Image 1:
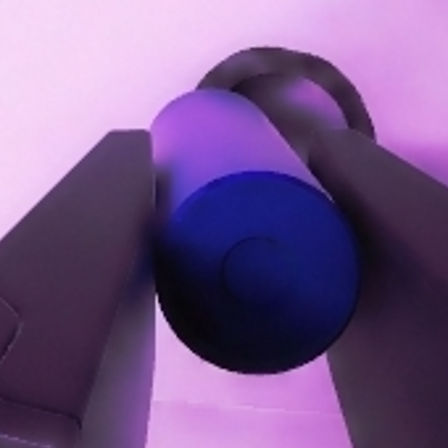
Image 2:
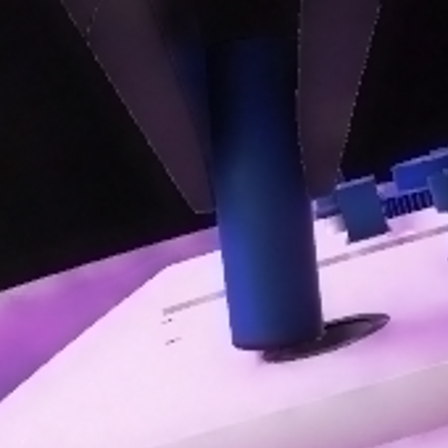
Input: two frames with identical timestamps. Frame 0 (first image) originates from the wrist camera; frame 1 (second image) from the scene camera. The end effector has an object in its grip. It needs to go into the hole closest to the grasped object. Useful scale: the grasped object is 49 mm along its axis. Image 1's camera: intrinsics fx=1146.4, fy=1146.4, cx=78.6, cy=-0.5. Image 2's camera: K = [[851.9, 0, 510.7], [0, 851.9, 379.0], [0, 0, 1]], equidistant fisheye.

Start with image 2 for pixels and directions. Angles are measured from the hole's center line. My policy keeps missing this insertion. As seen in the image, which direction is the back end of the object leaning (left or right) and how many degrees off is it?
Right, 11 degrees

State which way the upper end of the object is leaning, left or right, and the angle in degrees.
Right, 11 degrees

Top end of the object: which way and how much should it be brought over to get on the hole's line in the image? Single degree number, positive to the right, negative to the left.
-11°

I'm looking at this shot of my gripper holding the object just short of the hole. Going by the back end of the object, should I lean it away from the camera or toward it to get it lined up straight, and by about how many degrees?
Toward the camera, 2°

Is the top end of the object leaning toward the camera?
No

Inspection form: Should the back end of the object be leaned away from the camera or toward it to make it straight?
The back end should be leaned 2° toward the camera.

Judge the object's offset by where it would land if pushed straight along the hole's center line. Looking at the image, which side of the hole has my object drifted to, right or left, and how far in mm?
Left, 7.7 mm

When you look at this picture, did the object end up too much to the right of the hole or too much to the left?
left

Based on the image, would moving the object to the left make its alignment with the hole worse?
Yes
